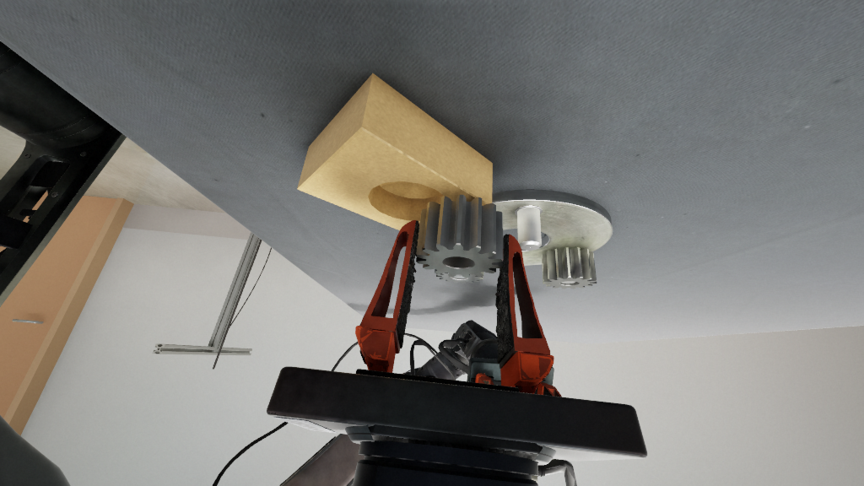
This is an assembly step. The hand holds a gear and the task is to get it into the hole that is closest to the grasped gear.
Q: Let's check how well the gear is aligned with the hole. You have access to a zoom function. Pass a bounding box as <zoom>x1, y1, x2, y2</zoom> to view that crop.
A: <zoom>250, 80, 610, 440</zoom>
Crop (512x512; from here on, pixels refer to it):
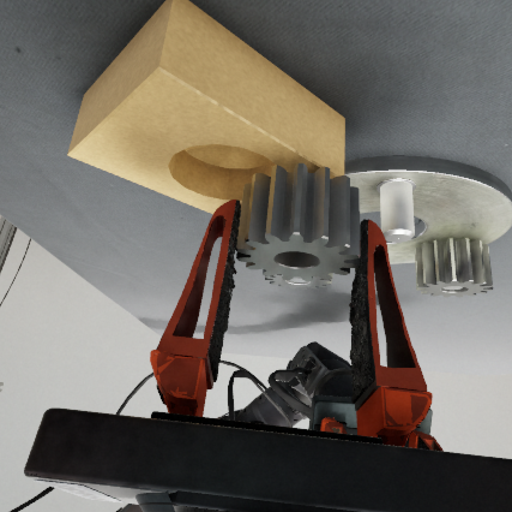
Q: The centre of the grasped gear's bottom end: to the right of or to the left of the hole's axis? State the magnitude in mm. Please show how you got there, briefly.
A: Leading end at [300, 196], hole at [226, 175]
Gap along the axis ≈ 7.0 mm
Pushed straight in, it lands at [301, 179]
Its miss has a component of 75.7 px to the right
Scale that way ≈ 2.68 px/mm
Offset = 75.7 / 2.68 = 28.2 mm
Final answer: 28.2 mm right
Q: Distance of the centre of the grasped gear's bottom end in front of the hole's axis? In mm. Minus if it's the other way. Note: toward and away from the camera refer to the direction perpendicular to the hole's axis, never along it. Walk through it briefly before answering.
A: Leading end at [300, 196], hole at [226, 175]
Gap along the axis ≈ 7.0 mm
Pushed straight in, it lands at [301, 179]
Its miss has a component of 3.5 px toward the viewer
Scale that way ≈ 1.27 px/mm
Offset = 3.5 / 1.27 = 2.8 mm
Final answer: 2.8
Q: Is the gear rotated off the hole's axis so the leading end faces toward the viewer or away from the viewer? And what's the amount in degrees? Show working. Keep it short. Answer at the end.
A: Leading end at [300, 196]
20 mm back along its center line: [297, 246]
If it were straight, that would be at [298, 248]
The difference has a component of 1.5 px toward the viewer
At about 0.99 px/mm, that's 1.5 / 0.99 = 1.5 mm
Its back end leans asin(1.5 / 20) = 4° that way, so its leading end points away from the viewer
Final answer: 4° away
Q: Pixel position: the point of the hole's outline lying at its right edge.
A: [283, 180]
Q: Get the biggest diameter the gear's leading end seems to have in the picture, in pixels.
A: 117
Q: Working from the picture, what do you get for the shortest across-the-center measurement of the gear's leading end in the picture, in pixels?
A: 60
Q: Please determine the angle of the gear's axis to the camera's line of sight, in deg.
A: 60
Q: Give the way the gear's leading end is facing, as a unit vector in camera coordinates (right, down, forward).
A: [0.09, -0.90, 0.43]
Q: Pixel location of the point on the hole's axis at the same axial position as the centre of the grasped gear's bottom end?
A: [223, 192]
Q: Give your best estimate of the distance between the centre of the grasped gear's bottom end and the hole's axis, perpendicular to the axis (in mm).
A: 28.4
